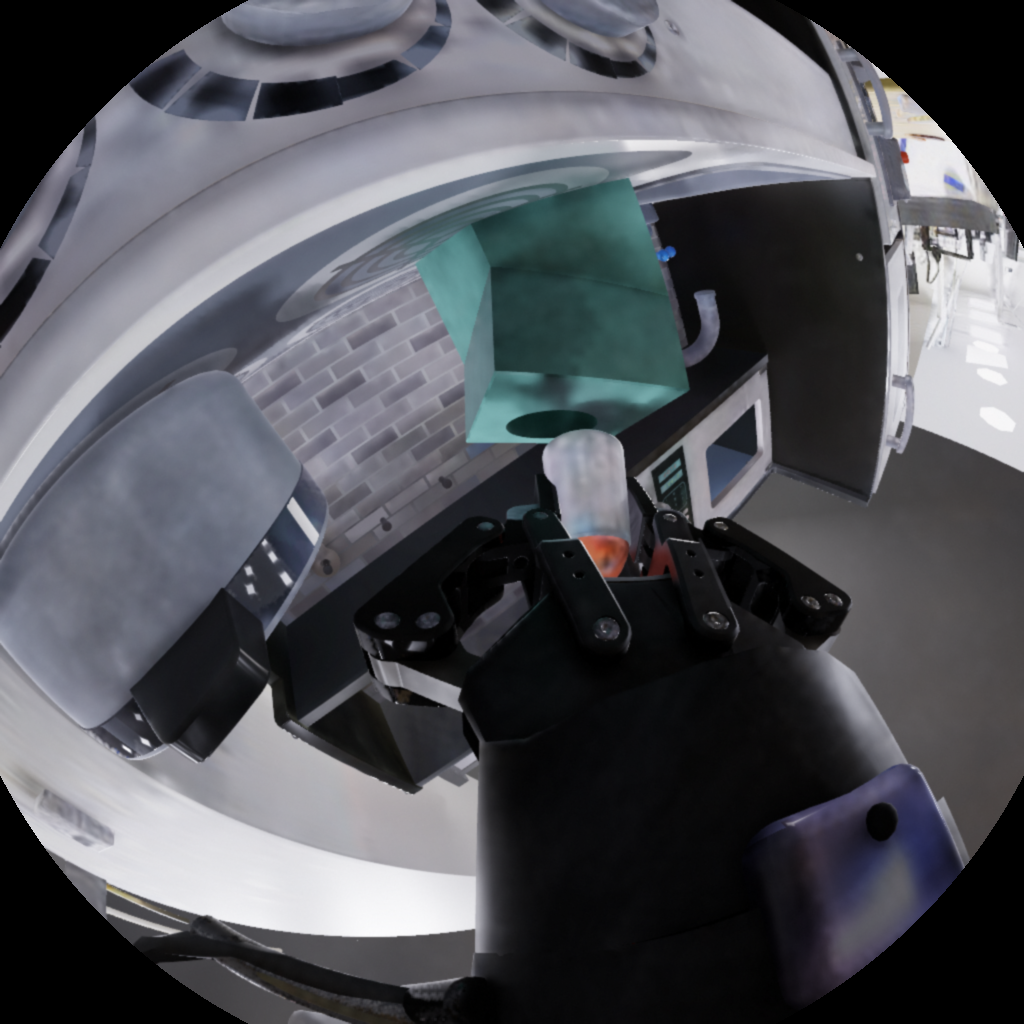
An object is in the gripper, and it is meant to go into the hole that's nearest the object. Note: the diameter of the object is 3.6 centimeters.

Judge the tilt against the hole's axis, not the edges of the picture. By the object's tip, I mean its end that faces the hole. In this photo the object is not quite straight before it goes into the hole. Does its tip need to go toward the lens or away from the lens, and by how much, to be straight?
Toward the lens, 20°

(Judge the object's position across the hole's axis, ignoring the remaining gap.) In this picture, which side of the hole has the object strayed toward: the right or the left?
It has strayed toward the right.

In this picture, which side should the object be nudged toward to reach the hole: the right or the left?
It should be nudged toward the left.

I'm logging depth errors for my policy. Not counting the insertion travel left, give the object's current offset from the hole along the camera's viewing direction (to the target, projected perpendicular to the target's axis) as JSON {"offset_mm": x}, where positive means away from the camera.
{"offset_mm": 10.7}

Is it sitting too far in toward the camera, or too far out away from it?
Too far out away from it
